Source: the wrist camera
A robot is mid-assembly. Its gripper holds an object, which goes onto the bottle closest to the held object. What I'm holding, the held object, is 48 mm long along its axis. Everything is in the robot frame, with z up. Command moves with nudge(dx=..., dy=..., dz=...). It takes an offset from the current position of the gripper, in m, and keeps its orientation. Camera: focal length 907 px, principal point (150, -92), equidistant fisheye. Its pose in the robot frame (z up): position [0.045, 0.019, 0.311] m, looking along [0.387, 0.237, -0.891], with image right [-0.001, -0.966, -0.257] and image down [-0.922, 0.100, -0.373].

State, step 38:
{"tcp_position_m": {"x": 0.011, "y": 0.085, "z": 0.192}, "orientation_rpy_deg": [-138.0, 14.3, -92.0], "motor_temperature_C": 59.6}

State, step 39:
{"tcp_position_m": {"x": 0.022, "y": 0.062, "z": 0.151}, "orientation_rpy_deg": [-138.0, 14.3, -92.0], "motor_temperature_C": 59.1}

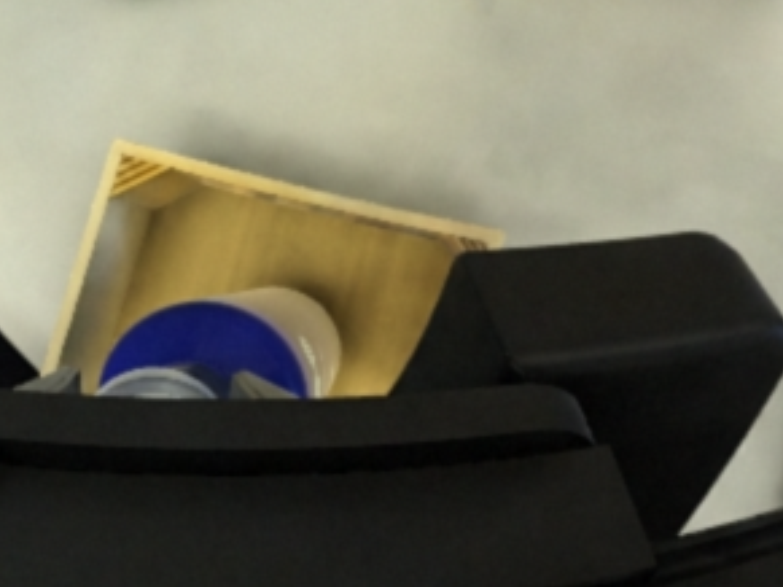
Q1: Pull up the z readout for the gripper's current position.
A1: 0.151

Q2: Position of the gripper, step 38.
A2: {"x": 0.011, "y": 0.085, "z": 0.192}

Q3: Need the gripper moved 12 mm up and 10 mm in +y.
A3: nudge(dx=0.000, dy=0.010, dz=0.012)
